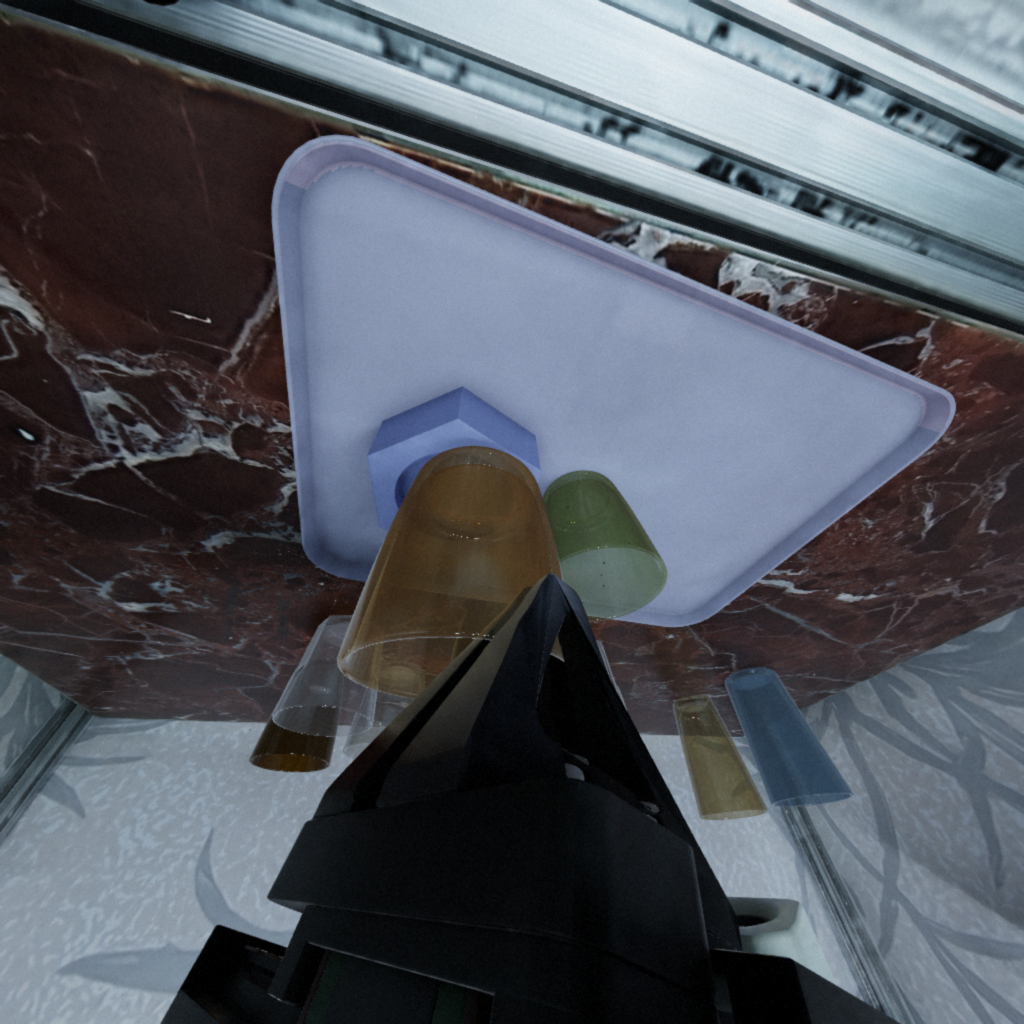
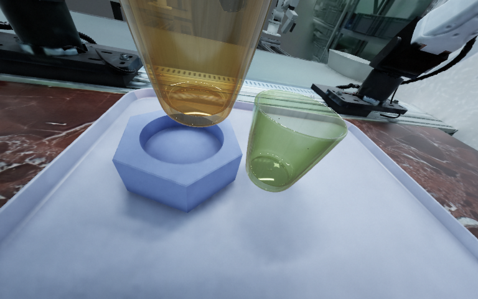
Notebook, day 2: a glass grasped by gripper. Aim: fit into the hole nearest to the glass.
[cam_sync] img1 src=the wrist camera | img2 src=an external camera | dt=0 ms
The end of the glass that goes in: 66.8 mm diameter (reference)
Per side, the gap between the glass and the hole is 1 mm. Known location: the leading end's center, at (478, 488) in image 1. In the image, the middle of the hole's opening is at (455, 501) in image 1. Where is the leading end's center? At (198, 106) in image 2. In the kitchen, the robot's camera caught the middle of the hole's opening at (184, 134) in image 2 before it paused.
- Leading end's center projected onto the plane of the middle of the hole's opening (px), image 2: (197, 119)
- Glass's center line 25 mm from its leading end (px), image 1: (474, 527)
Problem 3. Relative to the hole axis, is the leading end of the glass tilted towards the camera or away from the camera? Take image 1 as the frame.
Towards
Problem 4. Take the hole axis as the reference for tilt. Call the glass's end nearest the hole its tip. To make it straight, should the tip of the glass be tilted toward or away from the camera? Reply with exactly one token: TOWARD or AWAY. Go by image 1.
AWAY
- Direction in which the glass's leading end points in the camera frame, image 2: [-0.20, 0.63, 0.75]
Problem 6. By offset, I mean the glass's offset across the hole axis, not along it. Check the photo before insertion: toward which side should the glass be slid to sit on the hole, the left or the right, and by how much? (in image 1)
The left, 12.0 mm
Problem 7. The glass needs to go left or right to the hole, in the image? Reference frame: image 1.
Left
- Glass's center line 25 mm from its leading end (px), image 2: (198, 80)
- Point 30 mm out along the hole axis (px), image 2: (183, 102)
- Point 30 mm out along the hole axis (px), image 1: (450, 539)
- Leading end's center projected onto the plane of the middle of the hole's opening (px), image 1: (479, 471)
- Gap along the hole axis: 15.0 mm
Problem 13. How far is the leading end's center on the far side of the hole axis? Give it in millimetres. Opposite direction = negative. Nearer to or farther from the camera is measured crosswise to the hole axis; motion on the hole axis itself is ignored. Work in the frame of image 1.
-23.7
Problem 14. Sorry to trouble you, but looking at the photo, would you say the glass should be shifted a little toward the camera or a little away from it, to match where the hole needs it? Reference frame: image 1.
away
